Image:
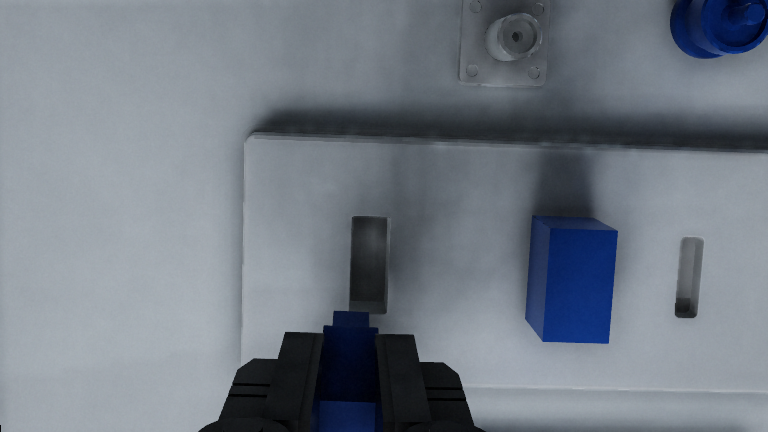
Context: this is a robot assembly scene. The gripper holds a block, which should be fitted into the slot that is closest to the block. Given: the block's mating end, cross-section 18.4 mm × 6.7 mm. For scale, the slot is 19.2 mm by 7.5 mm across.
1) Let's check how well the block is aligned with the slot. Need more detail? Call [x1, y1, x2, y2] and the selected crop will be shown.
[160, 62, 530, 432]
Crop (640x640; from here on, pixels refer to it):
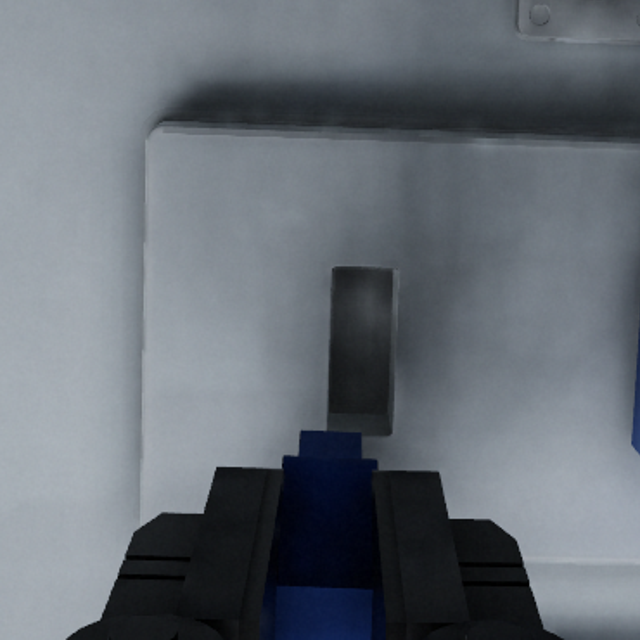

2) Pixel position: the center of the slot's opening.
(361, 352)

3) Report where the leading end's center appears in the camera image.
(327, 507)

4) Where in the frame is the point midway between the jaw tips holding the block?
(324, 588)

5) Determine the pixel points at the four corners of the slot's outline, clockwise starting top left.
(330, 268), (396, 269), (393, 434), (328, 434)

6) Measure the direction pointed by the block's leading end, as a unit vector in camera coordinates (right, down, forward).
[-0.02, -0.31, 0.95]

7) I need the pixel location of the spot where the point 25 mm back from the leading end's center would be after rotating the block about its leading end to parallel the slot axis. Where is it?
(329, 587)

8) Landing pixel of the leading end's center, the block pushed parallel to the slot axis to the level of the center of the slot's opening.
(326, 488)

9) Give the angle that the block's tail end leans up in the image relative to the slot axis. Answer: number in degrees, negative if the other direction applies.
-10

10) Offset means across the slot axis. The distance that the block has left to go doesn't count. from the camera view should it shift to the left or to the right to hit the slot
to the right

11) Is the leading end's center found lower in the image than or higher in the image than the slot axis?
lower

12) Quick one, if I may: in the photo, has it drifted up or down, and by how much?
Down, 15.9 mm

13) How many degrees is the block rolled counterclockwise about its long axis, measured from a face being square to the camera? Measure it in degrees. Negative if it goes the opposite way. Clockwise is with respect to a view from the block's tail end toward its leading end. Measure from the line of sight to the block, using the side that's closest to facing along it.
-1

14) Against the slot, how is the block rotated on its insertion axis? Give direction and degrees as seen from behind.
Clockwise 2°

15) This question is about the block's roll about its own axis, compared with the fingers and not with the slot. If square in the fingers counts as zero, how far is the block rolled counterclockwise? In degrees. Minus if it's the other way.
-1
